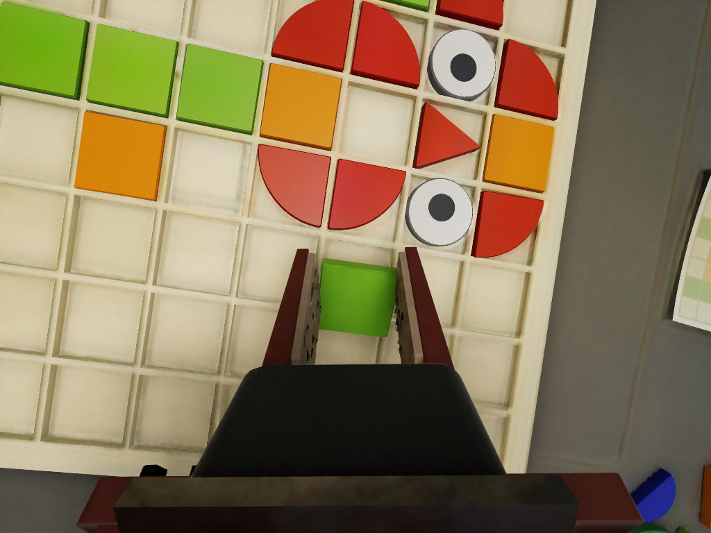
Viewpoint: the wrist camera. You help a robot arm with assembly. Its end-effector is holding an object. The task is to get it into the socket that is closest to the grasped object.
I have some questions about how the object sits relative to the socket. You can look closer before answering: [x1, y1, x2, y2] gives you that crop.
[230, 180, 440, 390]
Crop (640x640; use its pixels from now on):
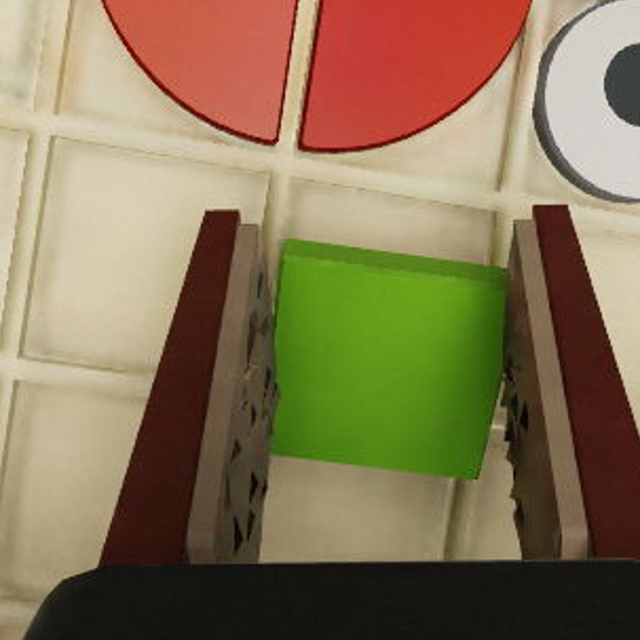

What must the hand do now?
Tilt the object's tail end 7° right and 26° up in the image, pivoting on its leading end. Roll it 2° clockwise, as seen from its tail end. Shift the object 0.55 cm up in the image. Then slide it straight in.

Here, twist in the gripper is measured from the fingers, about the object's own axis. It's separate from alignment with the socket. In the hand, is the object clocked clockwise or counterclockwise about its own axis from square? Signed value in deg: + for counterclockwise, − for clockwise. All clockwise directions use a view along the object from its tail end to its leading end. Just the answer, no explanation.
-10

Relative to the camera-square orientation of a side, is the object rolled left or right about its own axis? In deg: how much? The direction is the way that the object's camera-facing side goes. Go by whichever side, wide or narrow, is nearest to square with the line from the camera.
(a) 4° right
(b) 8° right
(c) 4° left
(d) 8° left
b
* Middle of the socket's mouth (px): [377, 301]
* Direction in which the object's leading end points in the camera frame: [0.01, -0.46, 0.89]
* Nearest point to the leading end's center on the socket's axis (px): [387, 306]
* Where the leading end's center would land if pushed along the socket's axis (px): [375, 346]
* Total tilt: 27°
